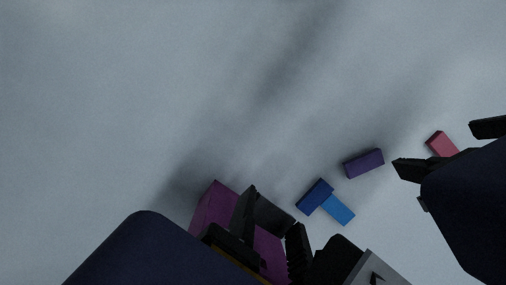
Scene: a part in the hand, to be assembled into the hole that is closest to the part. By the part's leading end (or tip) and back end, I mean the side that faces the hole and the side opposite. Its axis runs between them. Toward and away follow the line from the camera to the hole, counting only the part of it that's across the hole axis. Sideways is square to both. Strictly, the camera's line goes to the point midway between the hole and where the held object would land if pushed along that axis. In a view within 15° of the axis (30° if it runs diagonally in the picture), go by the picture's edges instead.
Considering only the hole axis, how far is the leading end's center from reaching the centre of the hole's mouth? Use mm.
16.2 mm
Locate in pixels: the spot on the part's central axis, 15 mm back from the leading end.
[274, 211]
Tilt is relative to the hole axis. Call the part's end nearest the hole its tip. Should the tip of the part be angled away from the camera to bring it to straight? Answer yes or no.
yes
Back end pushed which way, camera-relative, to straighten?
Toward the camera.
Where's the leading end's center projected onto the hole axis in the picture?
[256, 233]
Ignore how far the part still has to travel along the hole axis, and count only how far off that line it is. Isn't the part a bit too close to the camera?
No
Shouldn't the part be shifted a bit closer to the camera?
Yes
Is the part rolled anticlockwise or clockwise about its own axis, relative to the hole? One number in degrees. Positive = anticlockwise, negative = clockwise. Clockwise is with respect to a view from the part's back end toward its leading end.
13
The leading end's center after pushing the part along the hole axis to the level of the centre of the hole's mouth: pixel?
[249, 241]
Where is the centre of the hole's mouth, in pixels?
[241, 250]
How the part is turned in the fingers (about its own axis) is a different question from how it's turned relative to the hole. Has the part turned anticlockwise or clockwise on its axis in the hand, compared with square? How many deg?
anticlockwise, 15°
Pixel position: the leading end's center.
[261, 226]
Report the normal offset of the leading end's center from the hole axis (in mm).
15.1 mm
